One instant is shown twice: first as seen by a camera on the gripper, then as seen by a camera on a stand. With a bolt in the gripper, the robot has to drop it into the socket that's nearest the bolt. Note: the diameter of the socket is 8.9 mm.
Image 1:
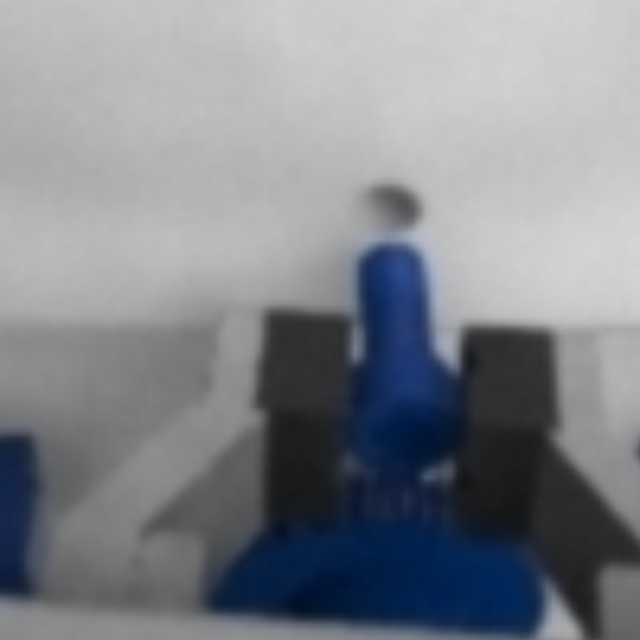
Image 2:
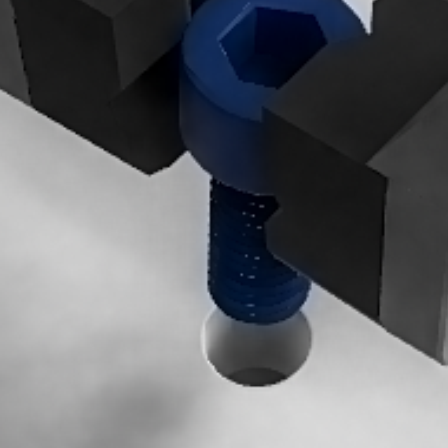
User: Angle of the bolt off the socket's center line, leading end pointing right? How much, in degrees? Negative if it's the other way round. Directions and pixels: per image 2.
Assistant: -2

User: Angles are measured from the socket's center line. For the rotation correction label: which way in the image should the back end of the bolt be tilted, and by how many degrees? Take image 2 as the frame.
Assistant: Left, 2°

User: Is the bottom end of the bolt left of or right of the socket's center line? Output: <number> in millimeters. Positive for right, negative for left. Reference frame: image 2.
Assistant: 0.2

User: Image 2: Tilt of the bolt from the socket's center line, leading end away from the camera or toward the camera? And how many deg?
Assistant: 4 deg toward

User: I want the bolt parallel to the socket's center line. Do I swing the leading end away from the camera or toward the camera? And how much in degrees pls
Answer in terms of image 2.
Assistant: 4 deg away
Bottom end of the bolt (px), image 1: (391, 267)
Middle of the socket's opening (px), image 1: (384, 212)
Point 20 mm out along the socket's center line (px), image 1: (393, 332)
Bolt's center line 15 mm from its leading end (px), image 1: (398, 354)
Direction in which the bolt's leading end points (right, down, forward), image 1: [-0.02, -0.64, 0.77]
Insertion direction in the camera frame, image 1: [-0.03, -0.70, 0.71]
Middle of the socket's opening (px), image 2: (256, 337)
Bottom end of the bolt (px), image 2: (259, 286)
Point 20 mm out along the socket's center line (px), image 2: (256, 209)
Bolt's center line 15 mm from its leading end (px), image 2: (267, 169)
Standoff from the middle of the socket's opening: 9.3 mm
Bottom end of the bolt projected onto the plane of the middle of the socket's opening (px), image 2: (259, 341)
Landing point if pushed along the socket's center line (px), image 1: (387, 213)

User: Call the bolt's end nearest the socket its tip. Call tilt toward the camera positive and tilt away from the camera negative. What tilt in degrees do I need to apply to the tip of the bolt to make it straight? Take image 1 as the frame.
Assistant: +5°

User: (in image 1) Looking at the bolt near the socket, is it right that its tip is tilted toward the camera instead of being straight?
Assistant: No
